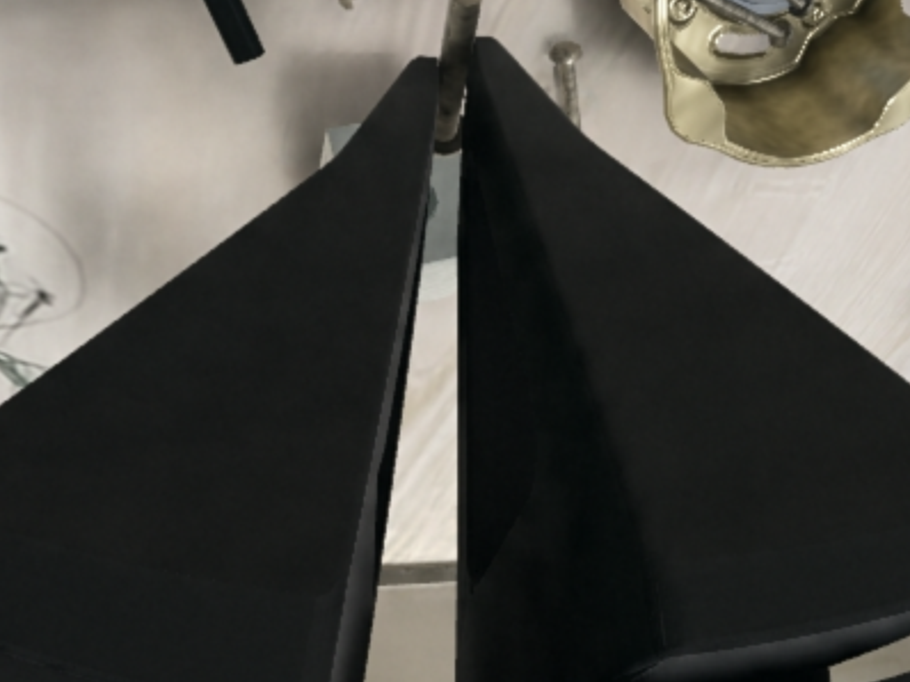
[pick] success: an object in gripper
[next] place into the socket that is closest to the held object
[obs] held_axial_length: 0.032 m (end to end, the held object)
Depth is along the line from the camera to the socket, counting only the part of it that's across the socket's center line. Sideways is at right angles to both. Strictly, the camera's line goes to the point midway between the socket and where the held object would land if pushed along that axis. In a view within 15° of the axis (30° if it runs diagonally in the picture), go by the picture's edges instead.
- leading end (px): x=441, y=139
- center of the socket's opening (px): x=409, y=200
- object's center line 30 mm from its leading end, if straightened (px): x=500, y=19
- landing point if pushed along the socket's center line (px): x=403, y=215
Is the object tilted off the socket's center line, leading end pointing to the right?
yes
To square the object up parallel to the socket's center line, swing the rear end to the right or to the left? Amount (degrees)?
right, 8°
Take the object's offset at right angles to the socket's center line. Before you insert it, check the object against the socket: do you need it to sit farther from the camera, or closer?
Farther
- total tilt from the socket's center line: 8°
